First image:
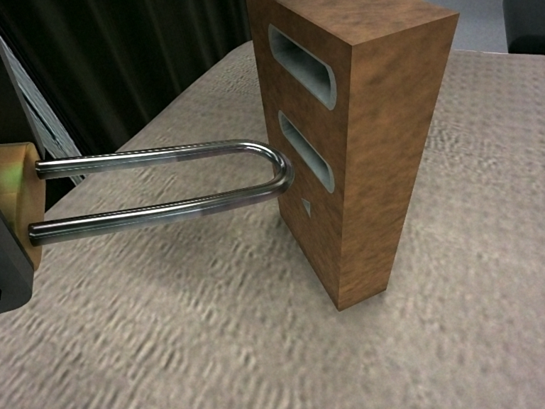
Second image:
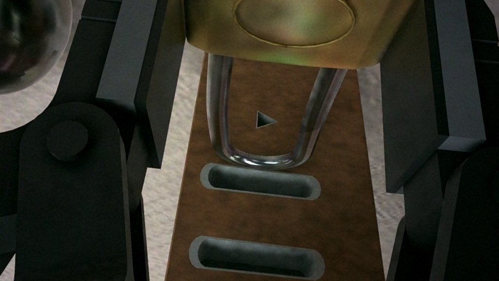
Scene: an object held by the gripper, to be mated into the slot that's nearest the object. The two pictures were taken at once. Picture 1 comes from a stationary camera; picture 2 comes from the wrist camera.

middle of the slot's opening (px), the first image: (303, 148)
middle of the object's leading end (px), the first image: (288, 161)
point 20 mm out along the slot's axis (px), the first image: (246, 168)
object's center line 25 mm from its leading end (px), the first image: (214, 172)
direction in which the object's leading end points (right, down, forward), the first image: [0.90, -0.18, 0.39]
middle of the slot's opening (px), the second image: (261, 181)
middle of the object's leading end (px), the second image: (259, 165)
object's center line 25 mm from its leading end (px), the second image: (266, 132)
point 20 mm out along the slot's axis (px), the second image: (269, 143)
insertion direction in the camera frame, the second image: [-0.12, 0.65, 0.75]
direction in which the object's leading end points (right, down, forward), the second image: [-0.06, 0.42, 0.90]
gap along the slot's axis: 6.0 mm
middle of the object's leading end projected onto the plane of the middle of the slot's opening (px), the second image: (256, 176)
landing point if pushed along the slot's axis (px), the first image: (305, 155)
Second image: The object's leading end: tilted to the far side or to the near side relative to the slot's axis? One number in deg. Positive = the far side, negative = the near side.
16
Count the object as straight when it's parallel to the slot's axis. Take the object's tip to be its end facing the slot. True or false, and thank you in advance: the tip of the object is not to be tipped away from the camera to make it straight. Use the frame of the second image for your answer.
True
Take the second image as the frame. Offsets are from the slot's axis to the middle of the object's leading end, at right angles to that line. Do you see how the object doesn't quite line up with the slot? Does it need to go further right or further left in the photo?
It needs to go further right.
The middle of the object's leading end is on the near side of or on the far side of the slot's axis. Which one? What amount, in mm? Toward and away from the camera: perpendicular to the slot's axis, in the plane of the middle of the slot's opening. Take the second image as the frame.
far side, 1.6 mm
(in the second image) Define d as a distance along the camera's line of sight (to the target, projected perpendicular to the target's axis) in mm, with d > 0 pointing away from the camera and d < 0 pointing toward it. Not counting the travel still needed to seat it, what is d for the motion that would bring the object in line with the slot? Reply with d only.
-1.6
